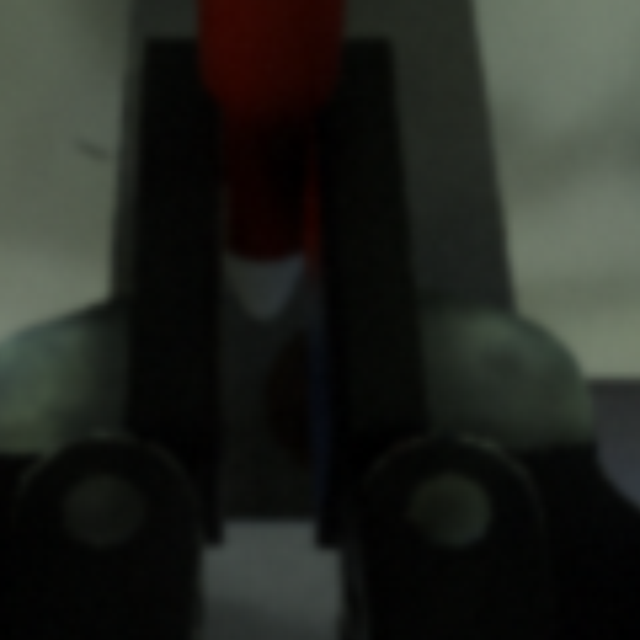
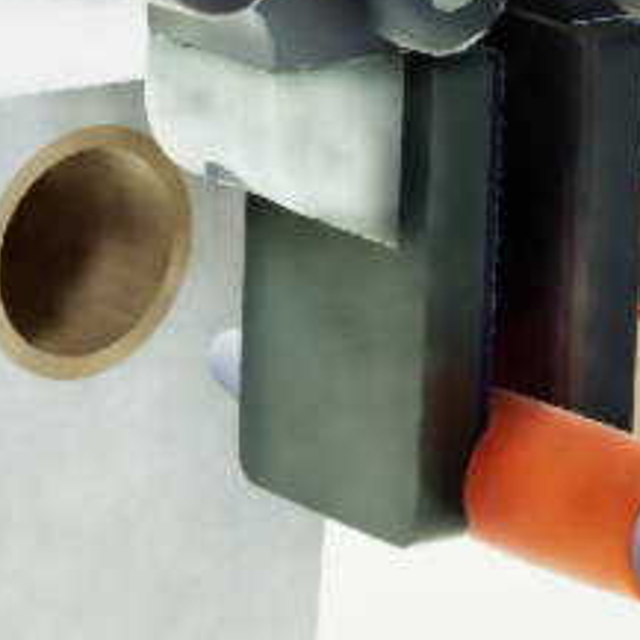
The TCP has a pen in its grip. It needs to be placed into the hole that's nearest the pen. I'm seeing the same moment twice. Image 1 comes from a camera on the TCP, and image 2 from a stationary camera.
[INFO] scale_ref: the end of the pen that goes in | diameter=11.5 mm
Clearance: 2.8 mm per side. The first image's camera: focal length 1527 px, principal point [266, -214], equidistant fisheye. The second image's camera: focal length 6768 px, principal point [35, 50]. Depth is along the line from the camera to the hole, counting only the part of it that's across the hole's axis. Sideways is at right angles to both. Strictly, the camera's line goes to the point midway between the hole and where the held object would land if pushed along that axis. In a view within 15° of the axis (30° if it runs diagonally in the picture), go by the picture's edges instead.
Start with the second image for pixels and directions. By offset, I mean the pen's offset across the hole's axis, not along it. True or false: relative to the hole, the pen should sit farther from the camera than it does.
False
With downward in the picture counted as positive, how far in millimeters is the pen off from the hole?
+3 mm
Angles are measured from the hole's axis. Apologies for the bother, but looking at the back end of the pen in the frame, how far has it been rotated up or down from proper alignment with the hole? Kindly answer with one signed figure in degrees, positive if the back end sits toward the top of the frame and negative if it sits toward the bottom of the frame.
+2°
